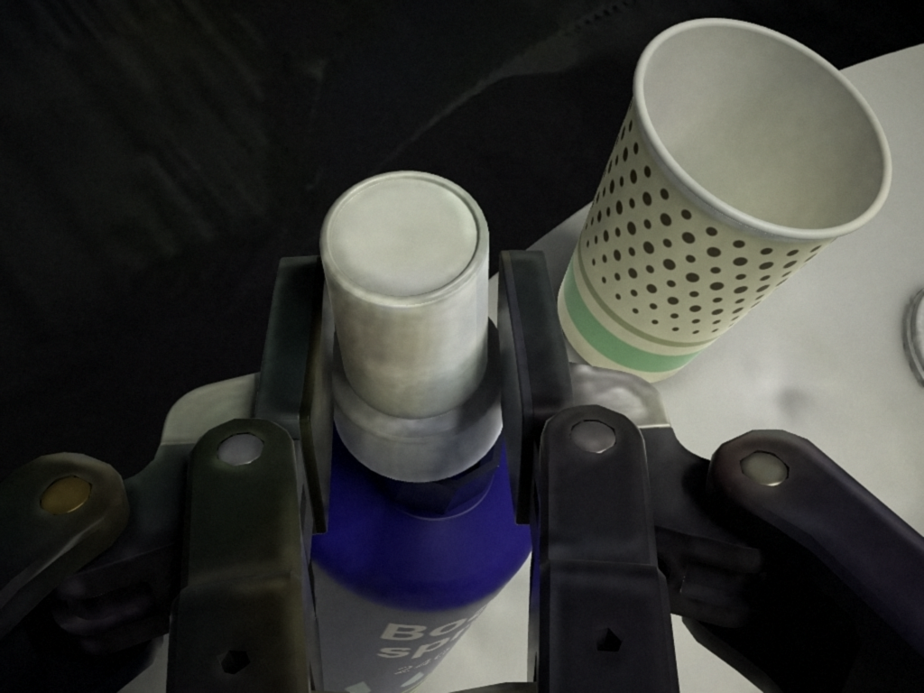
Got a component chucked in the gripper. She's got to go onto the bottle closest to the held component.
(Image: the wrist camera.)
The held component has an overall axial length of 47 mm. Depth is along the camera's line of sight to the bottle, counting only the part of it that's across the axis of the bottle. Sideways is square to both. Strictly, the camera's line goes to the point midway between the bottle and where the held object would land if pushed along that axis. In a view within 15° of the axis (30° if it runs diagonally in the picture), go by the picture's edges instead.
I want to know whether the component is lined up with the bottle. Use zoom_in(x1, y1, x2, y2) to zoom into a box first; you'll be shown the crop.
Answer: zoom_in(230, 280, 630, 680)
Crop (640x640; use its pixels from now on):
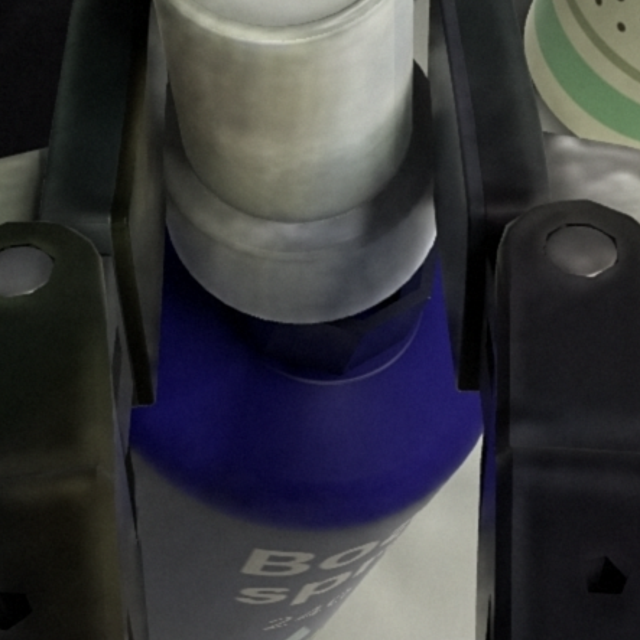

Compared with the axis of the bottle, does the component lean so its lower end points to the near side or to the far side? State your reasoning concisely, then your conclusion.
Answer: Lower end at (303, 197)
30 mm back along its center line: (290, 41)
If it were straight, that would be at (370, 38)
The difference has a component of 29.9 px to the near side
At about 9.14 px/mm, that's 29.9 / 9.14 = 3.3 mm
Its upper end leans asin(3.3 / 30) = 6° that way, so its lower end points to the far side
So: far side

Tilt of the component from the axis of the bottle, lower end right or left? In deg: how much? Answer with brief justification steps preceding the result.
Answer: Lower end at (303, 197)
30 mm back along its center line: (290, 41)
If it were straight, that would be at (370, 38)
The difference has a component of 70.7 px left
At about 11.34 px/mm, that's 70.7 / 11.34 = 6.2 mm
Its upper end leans asin(6.2 / 30) = 12° that way, so its lower end points right
So: right, 12 degrees

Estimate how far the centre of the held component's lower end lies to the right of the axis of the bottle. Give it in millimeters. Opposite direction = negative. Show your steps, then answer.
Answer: Lower end at (303, 197), bottle at (341, 234)
Gap along the axis ≈ 6.0 mm
Pushed straight on, it lands at (293, 223)
Its miss has a component of 48.6 px left
Scale that way ≈ 9.27 px/mm
Offset = 48.6 / 9.27 = 5.2 mm
So: -5.2

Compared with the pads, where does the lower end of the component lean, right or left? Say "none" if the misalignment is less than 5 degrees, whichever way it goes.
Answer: none
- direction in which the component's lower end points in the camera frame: [0.00, 0.51, 0.86]
